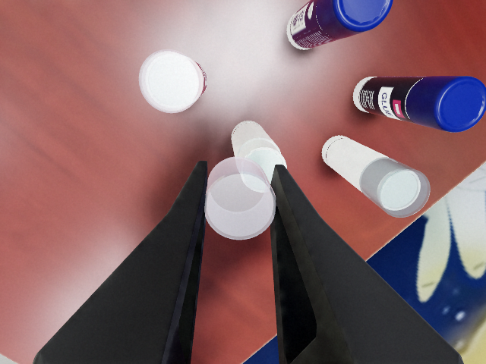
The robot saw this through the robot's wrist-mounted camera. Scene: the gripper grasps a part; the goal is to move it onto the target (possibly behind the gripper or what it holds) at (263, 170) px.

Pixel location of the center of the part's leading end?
(237, 186)
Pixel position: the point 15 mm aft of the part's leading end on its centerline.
(239, 197)
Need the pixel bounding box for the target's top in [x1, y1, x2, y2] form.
[240, 147, 286, 192]
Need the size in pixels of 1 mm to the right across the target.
2.1
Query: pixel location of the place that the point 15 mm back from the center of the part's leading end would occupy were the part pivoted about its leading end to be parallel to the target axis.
(239, 199)
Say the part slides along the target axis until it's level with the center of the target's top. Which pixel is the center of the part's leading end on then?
(235, 172)
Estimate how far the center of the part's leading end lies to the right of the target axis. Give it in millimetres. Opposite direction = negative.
-13.1
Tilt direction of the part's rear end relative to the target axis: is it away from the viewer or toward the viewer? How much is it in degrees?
2° toward
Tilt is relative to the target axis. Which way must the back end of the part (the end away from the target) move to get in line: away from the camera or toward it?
Away from the camera
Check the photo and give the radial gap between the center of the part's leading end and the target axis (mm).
13.5
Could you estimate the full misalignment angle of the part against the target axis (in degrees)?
2
